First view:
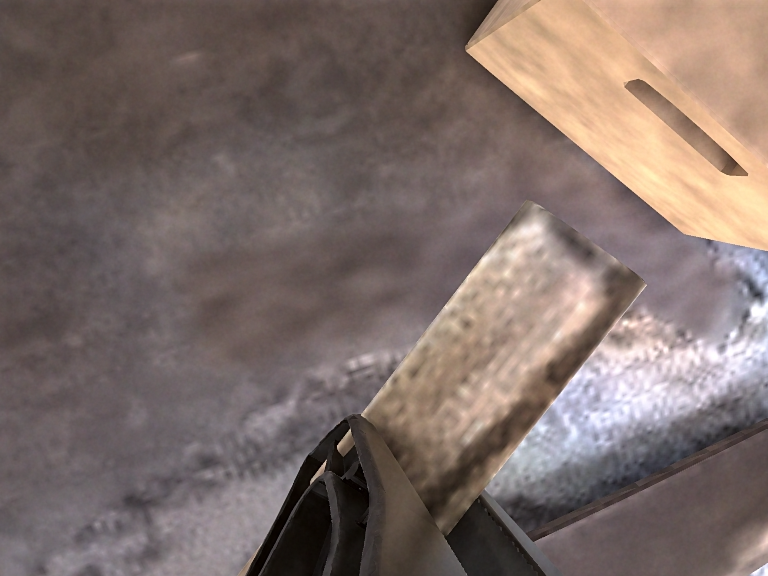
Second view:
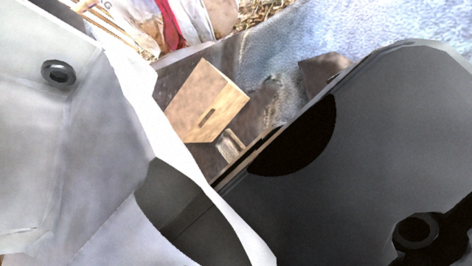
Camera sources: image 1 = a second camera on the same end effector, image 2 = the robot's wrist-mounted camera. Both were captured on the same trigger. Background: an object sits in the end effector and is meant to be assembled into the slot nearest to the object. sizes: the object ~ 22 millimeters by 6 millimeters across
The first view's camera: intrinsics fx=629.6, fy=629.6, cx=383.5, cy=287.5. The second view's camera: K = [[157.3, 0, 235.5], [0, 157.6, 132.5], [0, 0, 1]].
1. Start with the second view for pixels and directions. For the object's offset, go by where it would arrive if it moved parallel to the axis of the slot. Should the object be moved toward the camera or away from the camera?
toward the camera

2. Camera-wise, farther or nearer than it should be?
Farther

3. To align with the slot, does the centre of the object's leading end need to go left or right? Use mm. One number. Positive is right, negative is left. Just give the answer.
-0.1

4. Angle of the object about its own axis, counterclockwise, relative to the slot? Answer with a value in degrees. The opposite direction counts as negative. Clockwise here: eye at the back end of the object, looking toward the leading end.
23.1

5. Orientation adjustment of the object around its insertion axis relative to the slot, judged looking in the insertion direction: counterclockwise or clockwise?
clockwise
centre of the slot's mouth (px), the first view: (686, 129)
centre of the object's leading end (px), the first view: (585, 241)
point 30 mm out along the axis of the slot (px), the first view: (561, 291)
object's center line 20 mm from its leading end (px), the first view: (505, 342)
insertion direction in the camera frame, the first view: [0.59, -0.80, -0.09]
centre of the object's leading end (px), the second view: (221, 137)
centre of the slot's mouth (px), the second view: (205, 119)
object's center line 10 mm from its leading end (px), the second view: (229, 146)
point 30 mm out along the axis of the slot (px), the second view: (227, 144)
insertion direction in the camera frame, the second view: [-0.64, -0.70, 0.31]
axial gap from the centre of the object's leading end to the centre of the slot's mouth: 21.5 mm
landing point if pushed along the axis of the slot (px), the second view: (206, 120)
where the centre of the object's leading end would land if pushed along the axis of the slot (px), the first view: (673, 126)

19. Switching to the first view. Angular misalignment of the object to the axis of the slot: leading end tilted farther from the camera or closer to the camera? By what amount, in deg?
1.3° farther

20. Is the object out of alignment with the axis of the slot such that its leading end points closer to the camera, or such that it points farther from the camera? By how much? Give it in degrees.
1.3° farther

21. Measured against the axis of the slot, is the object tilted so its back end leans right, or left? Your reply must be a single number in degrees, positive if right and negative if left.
-0.5

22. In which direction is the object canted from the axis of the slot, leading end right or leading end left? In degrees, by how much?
0.5° right
